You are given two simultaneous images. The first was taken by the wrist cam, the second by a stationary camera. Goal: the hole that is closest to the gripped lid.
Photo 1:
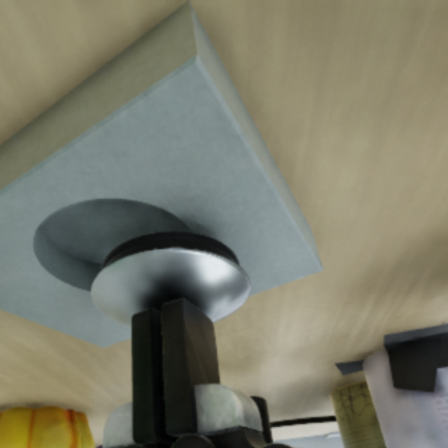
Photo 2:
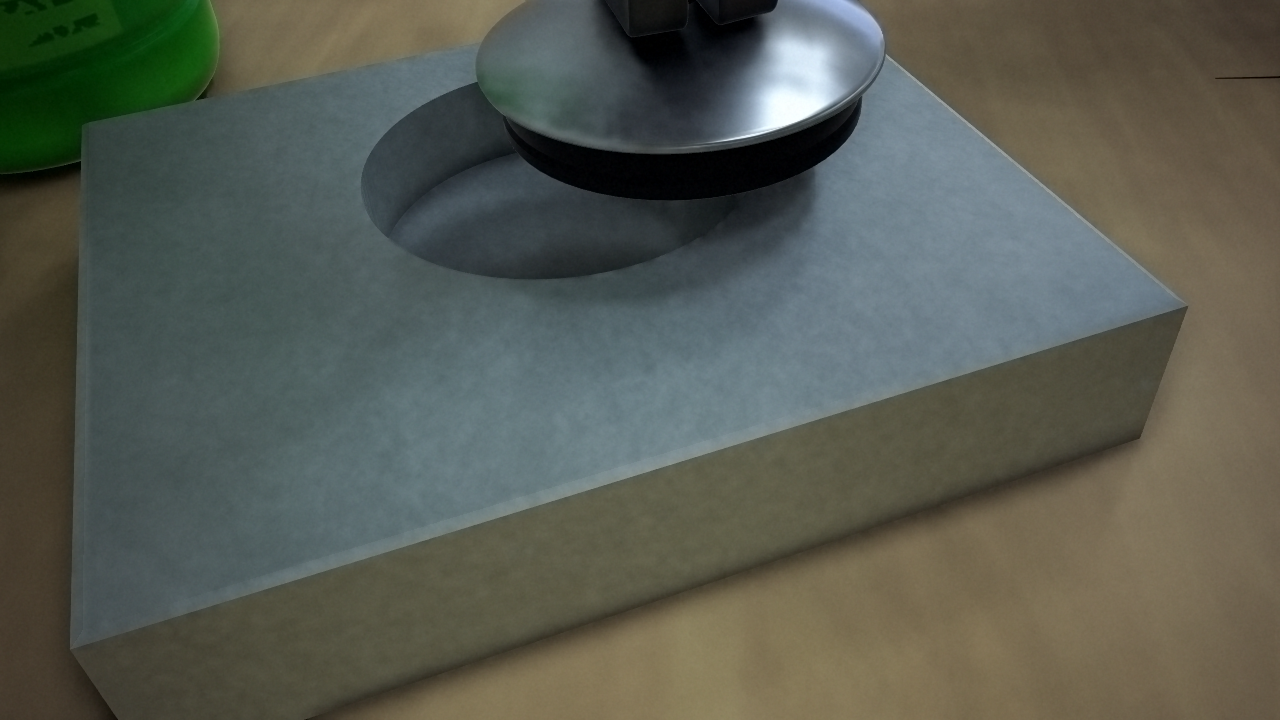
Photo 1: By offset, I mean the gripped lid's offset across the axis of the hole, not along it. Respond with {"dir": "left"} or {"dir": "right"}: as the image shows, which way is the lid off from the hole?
{"dir": "right"}
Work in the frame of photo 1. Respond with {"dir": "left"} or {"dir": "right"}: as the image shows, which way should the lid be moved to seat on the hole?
{"dir": "left"}
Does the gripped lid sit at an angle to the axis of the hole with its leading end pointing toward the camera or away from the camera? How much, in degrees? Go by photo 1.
away, 0.6°
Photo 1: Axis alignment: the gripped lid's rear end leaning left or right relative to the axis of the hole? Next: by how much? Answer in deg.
left, 1.0°
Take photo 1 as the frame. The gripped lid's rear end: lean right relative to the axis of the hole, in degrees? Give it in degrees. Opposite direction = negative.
-1.0
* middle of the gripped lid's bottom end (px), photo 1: [171, 275]
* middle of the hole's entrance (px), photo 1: [119, 255]
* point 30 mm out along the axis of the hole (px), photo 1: [118, 335]
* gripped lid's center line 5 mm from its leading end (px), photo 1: [172, 288]
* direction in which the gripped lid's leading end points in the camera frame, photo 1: [-0.08, -0.87, 0.48]
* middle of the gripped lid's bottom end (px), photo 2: [680, 104]
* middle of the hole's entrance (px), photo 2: [558, 158]
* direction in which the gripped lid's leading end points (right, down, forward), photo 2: [0.06, 0.75, 0.66]
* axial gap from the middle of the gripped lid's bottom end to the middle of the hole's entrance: 10 mm
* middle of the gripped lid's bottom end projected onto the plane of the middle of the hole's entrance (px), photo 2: [682, 167]
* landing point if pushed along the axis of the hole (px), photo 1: [169, 252]
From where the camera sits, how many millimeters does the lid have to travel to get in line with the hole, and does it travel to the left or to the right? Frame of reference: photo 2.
17 mm, to the left
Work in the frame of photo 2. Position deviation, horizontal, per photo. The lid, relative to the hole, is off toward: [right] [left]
Right
